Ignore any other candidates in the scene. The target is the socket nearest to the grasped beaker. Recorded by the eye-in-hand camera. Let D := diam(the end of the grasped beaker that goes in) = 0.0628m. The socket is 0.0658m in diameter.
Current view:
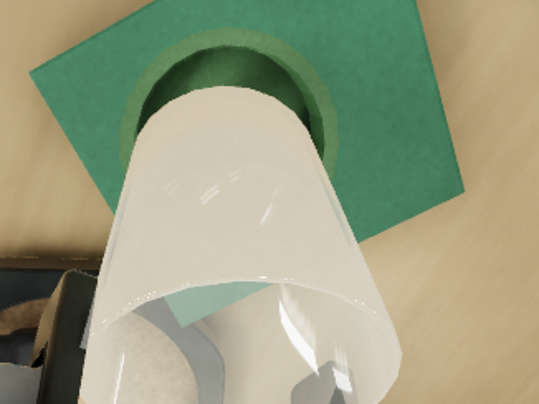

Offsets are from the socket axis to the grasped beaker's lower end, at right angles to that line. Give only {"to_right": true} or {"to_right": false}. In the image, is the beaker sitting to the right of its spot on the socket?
{"to_right": false}
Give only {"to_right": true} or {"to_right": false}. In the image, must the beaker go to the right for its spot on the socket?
{"to_right": true}
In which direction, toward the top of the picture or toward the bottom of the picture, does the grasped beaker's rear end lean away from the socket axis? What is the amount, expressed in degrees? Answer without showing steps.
24° down
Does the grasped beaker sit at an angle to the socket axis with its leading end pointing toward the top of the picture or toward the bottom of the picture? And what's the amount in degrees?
24° up
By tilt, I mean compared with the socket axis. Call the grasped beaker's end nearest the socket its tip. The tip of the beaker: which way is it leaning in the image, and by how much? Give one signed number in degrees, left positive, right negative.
-3°
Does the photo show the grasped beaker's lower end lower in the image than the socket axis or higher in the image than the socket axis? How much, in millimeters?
4.7 mm lower
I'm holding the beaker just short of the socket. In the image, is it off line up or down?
down
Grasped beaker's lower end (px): [223, 174]
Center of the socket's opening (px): [230, 152]
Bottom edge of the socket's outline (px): [229, 243]
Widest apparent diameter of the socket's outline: 200 px
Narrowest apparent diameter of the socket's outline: 190 px
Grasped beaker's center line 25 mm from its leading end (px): [226, 225]
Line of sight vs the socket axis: 12°
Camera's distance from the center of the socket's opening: 19.1 cm
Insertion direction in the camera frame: [-0.09, -0.45, 0.89]
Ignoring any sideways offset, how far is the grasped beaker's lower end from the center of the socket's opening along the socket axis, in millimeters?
Hard to tell from nearly end-on: probably 5 to 25 mm. A look from the side would help.
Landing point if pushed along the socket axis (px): [219, 166]
